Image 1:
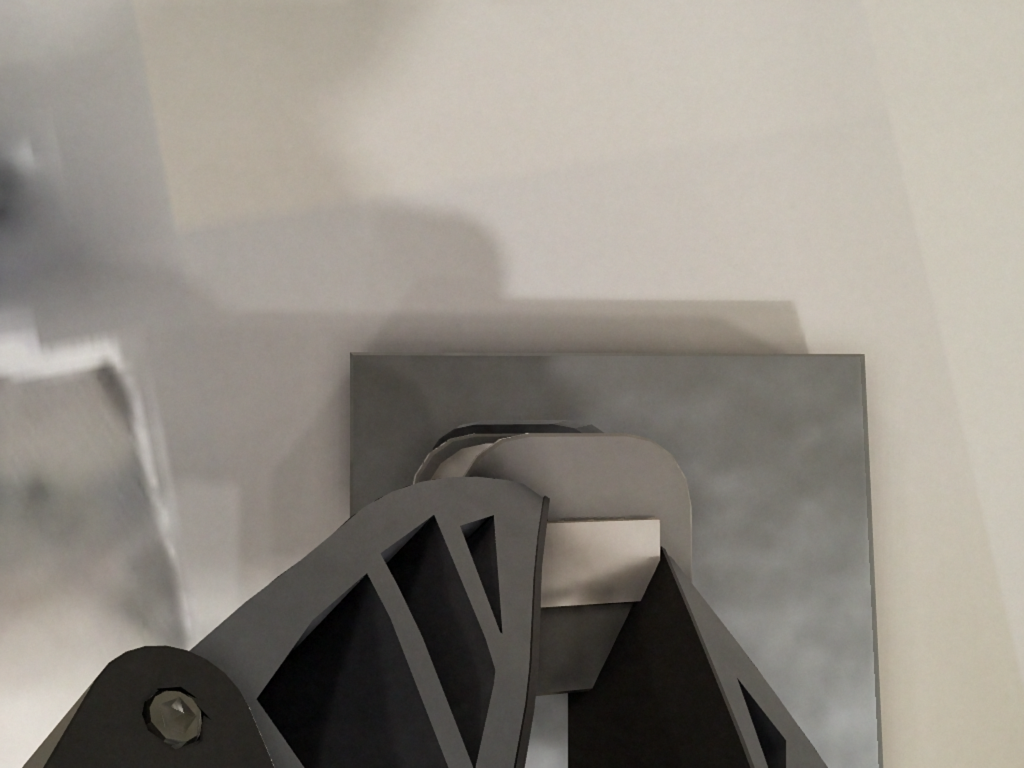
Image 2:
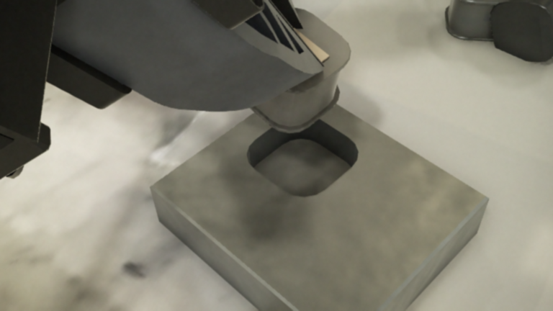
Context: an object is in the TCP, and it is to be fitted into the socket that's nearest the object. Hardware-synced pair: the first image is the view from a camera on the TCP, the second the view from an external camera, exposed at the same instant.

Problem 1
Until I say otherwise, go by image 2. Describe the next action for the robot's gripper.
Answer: Swing the object's back end 6.6 deg left and 9.6 deg away from the camera, pivoting on its leading end. Move the object 4 mm right and 3 mm toward the camera. Then push it straight in.
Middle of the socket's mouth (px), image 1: [527, 526]
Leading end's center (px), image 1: [515, 543]
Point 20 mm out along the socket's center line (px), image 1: [551, 534]
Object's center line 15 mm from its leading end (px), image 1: [561, 556]
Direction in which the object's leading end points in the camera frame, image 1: [-0.33, 0.05, 0.94]
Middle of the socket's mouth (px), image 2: [302, 153]
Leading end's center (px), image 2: [288, 91]
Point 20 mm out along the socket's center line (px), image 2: [302, 109]
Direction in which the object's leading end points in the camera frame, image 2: [-0.09, 0.53, 0.84]
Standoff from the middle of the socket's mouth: 25 mm
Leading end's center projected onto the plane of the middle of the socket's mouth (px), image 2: [289, 146]
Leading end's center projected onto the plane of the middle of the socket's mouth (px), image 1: [491, 532]

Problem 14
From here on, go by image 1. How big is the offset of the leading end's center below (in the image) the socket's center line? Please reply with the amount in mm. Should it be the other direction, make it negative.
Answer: 1

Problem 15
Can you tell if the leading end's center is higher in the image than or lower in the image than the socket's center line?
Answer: Lower
